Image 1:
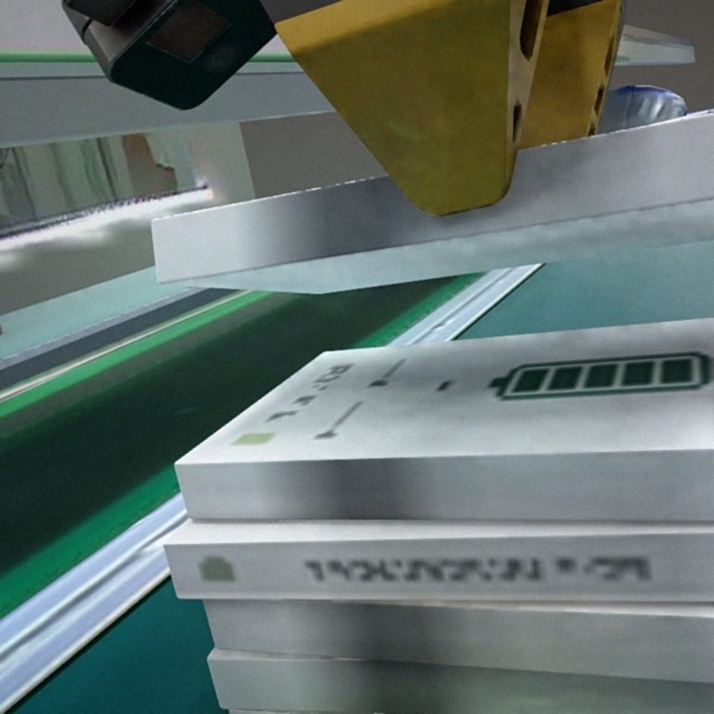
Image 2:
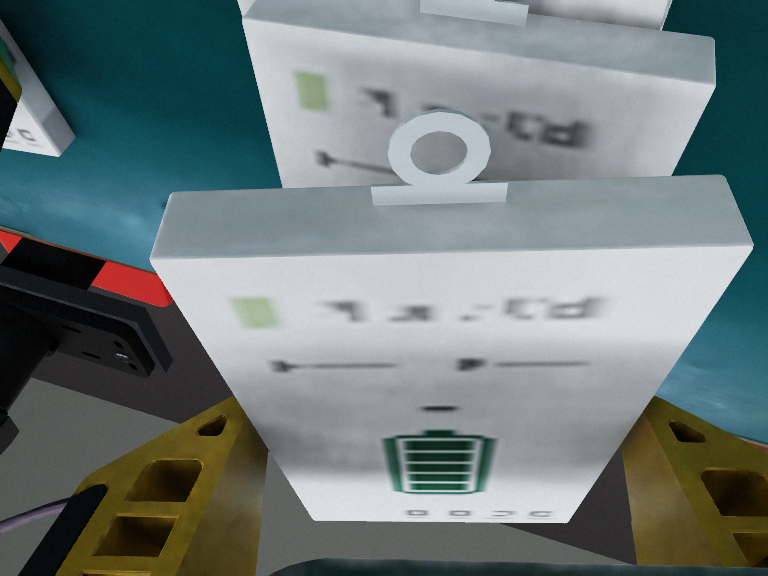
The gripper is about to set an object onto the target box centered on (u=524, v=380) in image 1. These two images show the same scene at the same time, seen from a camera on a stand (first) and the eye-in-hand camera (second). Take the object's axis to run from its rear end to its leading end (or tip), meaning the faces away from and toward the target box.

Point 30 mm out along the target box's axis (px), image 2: (411, 389)

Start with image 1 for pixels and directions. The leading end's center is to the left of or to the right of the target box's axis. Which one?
Right

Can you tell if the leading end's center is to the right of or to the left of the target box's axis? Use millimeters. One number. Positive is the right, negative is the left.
4
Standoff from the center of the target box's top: 27 mm
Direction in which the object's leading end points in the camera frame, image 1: [0.11, 0.99, 0.01]
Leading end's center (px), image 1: (524, 251)

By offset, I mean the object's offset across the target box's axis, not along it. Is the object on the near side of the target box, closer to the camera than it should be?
No

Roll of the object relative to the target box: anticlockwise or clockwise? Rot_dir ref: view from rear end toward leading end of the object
Anticlockwise

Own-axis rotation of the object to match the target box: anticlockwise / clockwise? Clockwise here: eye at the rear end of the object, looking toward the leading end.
Clockwise
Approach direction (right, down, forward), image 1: [0.19, 0.95, 0.25]

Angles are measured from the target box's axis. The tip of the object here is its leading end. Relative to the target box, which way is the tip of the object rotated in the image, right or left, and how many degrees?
Left, 2 degrees

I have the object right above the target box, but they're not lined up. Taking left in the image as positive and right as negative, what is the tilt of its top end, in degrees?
-2°
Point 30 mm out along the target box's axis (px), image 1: (504, 243)
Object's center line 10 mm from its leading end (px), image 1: (519, 204)
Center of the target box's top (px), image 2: (442, 283)
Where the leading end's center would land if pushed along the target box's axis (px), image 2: (462, 294)
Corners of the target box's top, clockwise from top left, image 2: (236, 15), (721, 83), (549, 423), (324, 366)
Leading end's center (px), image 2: (437, 388)

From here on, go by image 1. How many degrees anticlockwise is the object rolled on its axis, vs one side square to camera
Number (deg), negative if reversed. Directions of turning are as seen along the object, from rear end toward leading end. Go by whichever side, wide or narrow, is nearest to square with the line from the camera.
-9
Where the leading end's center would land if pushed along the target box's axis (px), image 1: (541, 371)

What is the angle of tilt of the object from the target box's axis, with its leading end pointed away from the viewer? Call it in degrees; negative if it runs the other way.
-14

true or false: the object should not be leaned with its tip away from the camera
false

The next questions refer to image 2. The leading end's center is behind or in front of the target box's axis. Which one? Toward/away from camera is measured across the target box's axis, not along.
Behind
